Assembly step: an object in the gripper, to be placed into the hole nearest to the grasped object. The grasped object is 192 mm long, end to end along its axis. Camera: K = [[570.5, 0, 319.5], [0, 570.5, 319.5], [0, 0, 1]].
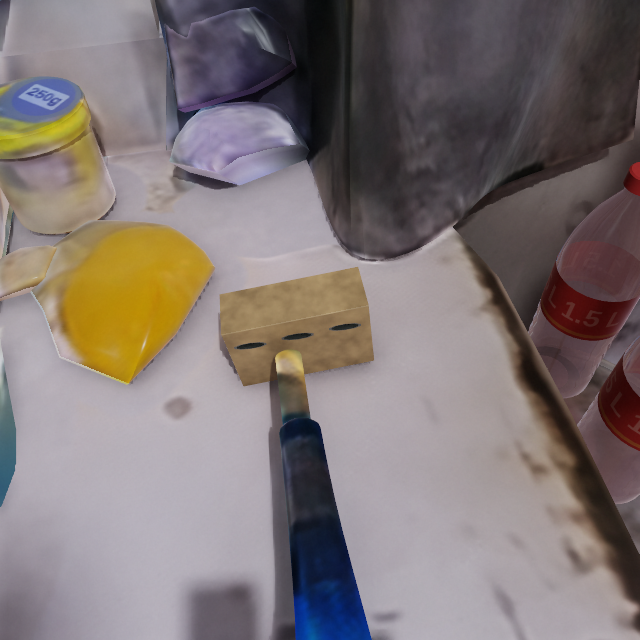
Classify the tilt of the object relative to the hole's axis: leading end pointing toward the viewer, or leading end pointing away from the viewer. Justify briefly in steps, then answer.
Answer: If it were straight, the object would be seen about 52° from end-on
It's seen about 43° from end-on
Its back end leans 52 - 43 = 9° toward the viewer, so its leading end points away from the viewer
Answer: away
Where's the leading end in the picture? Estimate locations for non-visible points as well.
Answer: [287, 349]
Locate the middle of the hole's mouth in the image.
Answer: [297, 336]
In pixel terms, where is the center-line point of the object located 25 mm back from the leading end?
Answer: [292, 385]
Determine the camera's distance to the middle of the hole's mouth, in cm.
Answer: 28.9 cm
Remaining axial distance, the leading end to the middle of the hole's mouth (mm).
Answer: 6.0 mm
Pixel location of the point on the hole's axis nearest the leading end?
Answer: [299, 345]
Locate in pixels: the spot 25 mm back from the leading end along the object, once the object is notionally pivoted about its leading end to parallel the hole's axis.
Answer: [293, 391]
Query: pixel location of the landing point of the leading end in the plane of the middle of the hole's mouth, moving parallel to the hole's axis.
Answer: [286, 340]
